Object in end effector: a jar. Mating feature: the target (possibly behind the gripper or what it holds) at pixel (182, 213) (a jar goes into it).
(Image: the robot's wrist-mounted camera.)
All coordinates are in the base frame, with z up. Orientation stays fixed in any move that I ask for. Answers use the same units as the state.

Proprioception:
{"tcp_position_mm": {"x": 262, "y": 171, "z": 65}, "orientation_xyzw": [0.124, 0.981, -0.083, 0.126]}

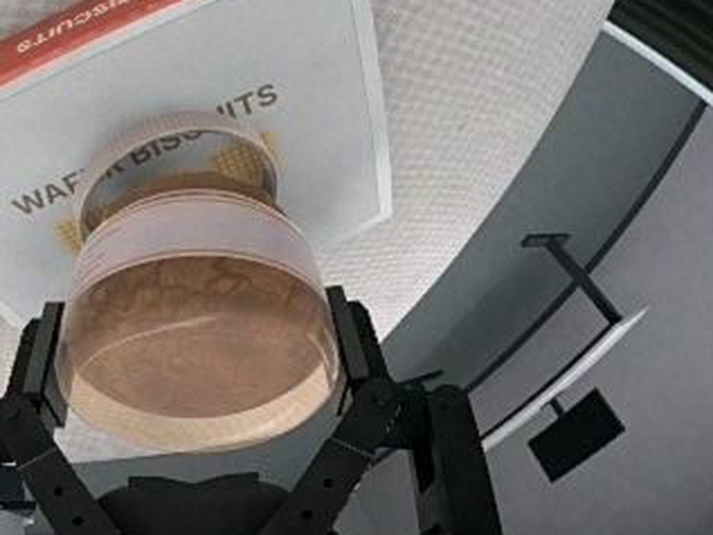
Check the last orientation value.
[0.124, 0.981, -0.083, 0.126]

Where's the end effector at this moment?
{"x": 262, "y": 171, "z": 65}
